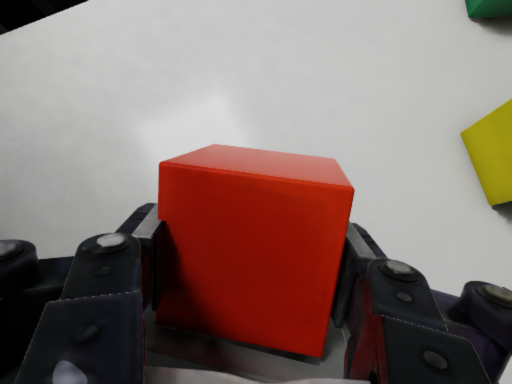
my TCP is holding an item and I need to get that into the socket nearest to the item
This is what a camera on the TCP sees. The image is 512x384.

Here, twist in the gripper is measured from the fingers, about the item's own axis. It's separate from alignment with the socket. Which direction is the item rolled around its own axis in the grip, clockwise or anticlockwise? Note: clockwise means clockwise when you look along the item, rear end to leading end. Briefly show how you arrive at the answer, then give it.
Across its leading end, its midline runs from (185, 282) to (319, 306)
Square in the fingers, that would run from (182, 288) to (317, 299)
So it's rolled about 10° clockwise
Answer: Clockwise
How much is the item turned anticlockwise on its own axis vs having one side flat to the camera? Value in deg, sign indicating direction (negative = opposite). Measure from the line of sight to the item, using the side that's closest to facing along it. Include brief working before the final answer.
Across its leading end, its midline runs from (185, 282) to (319, 306)
Square to the camera, that would run from (183, 286) to (318, 302)
So it's rolled about 6° clockwise
Answer: -6
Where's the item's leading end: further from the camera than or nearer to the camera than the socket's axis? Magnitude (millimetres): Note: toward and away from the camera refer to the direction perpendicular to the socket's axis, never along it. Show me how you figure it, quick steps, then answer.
Leading end at (250, 294), socket at (247, 301)
Gap along the axis ≈ 4.3 mm
Pushed straight in, it lands at (248, 304)
Its miss has a component of 3.1 px nearer to the camera
Scale that way ≈ 1.44 px/mm
Offset = 3.1 / 1.44 = 2.2 mm
Answer: 2.2 mm nearer
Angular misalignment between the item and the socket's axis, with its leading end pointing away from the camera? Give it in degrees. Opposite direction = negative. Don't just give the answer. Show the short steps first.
If it were straight, the item would be seen about 62° from end-on
It's seen about 56° from end-on
Its rear end leans 62 - 56 = 6° nearer to the camera, so its leading end points further from the camera
Answer: 6
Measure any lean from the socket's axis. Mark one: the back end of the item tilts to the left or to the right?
left
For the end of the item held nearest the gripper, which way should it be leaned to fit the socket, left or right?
right
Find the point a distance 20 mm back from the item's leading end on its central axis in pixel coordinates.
(256, 243)
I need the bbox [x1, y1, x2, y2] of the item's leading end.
[154, 253, 322, 360]
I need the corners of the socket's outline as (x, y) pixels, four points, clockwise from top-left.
(202, 261), (311, 286), (320, 366), (152, 324)
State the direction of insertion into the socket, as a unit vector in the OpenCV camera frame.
[-0.18, 0.97, 0.18]
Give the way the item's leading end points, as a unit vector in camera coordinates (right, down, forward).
[-0.10, 0.96, 0.26]
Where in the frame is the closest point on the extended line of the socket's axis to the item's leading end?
(249, 291)
